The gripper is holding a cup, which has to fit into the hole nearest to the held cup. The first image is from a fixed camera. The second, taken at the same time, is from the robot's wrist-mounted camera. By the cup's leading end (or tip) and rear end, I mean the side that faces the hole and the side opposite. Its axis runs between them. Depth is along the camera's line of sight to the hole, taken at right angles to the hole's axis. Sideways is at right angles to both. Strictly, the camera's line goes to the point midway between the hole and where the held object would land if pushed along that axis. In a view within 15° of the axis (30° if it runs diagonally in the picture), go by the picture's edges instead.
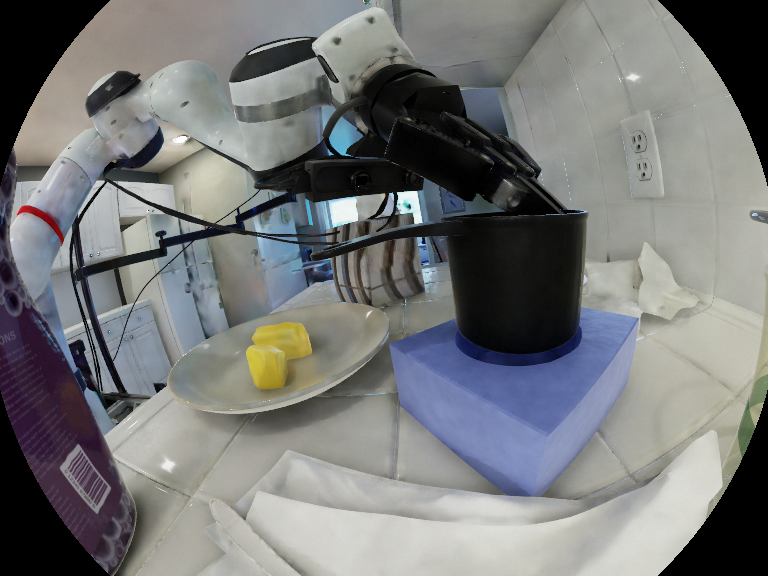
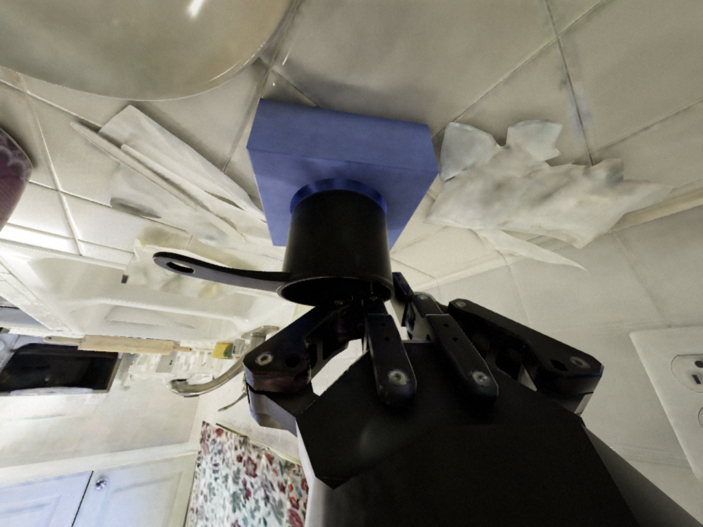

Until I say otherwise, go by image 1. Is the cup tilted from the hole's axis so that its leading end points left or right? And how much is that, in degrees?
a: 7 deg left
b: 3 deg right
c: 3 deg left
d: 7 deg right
c
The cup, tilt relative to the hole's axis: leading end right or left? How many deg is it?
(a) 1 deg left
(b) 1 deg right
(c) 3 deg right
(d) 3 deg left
d
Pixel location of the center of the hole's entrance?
(519, 332)
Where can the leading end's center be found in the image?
(518, 326)
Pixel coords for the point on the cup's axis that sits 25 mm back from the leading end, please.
(518, 283)
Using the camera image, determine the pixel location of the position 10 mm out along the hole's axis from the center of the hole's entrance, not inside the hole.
(519, 315)
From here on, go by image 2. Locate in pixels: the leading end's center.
(338, 217)
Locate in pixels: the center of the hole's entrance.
(338, 214)
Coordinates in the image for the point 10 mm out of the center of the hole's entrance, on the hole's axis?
(338, 225)
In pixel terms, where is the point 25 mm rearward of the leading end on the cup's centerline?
(338, 246)
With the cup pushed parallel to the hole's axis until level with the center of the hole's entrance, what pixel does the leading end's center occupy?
(339, 214)
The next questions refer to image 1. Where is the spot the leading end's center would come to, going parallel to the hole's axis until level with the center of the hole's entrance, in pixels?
(518, 331)
